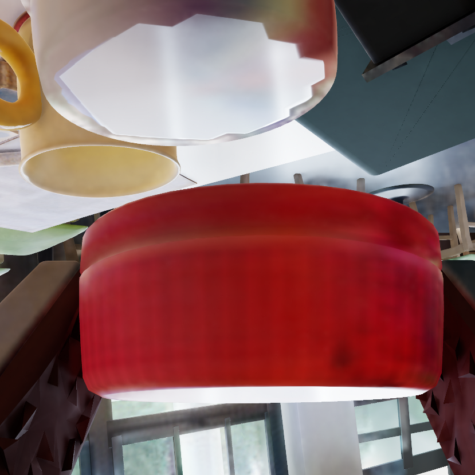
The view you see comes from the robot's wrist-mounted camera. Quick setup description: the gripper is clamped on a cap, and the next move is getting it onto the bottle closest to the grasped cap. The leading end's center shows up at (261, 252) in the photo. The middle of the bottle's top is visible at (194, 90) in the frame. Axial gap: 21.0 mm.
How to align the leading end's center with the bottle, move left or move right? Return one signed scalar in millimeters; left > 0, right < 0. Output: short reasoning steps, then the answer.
Leading end at (261, 252), bottle at (194, 90)
Gap along the axis ≈ 21.0 mm
Pushed straight on, it lands at (242, 87)
Its miss has a component of 49.0 px right
Scale that way ≈ 8.05 px/mm
Offset = 49.0 / 8.05 = 6.1 mm
So: 6.1
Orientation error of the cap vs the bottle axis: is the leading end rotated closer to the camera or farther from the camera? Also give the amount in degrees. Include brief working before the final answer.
If it were straight, the cap would be seen about 79° from end-on
It's seen about 73° from end-on
Its tail end leans 79 - 73 = 6° closer to the camera, so its leading end points farther from the camera
So: 6 deg farther
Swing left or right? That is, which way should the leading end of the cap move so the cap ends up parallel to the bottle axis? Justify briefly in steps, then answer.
Leading end at (261, 252)
10 mm back along its center line: (261, 334)
If it were straight, that would be at (270, 334)
The difference has a component of 8.5 px left
At about 8.5 px/mm, that's 8.5 / 8.5 = 1.0 mm
Its tail end leans asin(1.0 / 10) = 6° that way, so its leading end points right
So: left
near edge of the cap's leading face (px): (266, 180)
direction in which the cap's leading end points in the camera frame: [-0.01, -0.97, 0.23]
